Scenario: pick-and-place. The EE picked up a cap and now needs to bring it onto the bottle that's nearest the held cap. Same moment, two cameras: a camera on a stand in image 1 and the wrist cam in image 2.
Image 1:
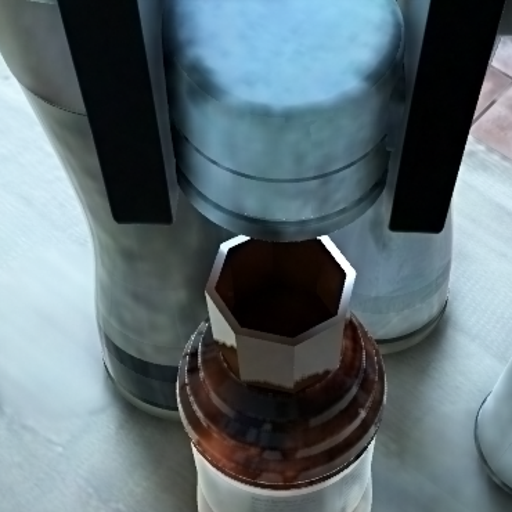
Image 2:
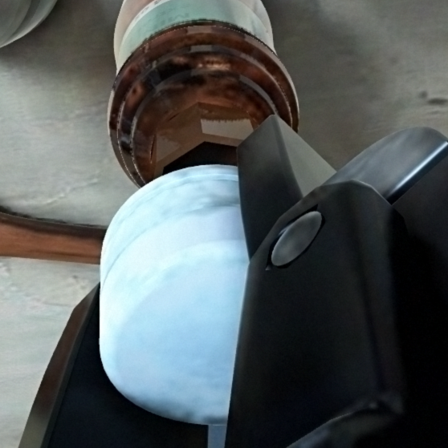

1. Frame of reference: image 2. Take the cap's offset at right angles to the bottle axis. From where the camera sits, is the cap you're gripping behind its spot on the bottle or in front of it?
In front

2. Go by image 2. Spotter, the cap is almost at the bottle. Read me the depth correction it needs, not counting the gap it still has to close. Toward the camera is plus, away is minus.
-3.3 mm

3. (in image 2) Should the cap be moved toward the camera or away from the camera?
away from the camera

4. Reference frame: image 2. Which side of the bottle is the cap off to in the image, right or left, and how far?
Left, 2.3 mm

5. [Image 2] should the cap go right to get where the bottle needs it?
yes

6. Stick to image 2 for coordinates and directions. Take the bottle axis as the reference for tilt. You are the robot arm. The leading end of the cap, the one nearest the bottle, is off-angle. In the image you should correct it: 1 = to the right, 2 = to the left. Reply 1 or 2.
1
